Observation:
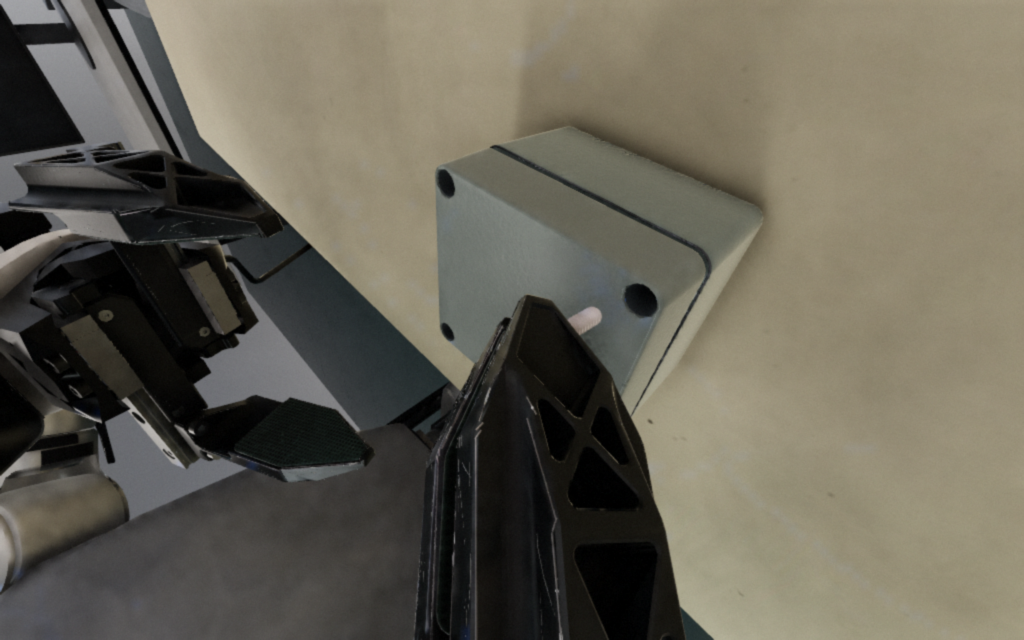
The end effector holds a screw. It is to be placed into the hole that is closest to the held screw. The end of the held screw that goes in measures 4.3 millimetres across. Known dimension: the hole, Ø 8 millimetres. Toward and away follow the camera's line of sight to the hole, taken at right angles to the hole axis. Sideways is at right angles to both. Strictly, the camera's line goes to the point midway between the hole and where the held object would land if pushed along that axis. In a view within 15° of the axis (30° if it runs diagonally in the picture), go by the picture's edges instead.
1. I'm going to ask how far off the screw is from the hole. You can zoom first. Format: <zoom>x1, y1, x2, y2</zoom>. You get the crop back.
<zoom>550, 220, 690, 360</zoom>
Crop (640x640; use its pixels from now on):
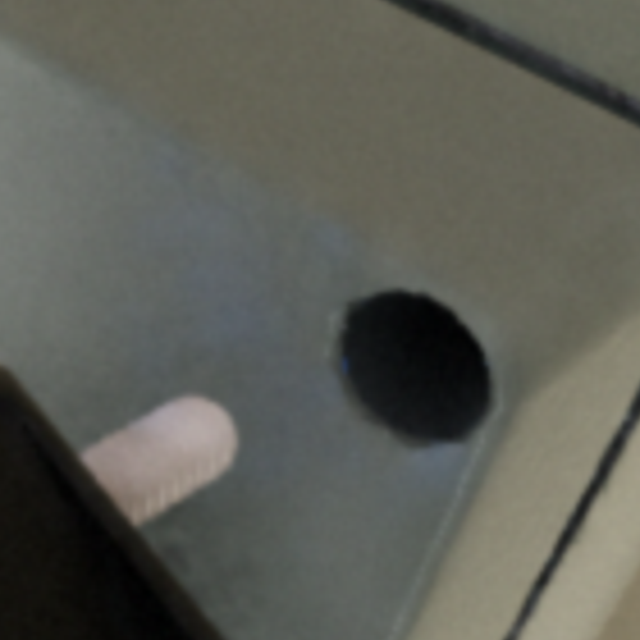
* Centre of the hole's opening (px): [408, 371]
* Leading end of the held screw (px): [209, 430]
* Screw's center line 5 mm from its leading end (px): [141, 470]
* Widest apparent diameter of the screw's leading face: 90 px
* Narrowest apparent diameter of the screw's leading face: 62 px
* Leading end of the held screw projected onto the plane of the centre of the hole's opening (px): [315, 350]
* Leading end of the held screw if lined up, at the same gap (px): [303, 455]
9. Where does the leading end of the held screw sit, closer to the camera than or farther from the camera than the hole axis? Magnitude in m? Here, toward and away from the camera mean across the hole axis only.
Farther, 0.0037 m
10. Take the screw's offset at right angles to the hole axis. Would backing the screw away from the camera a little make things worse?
Yes
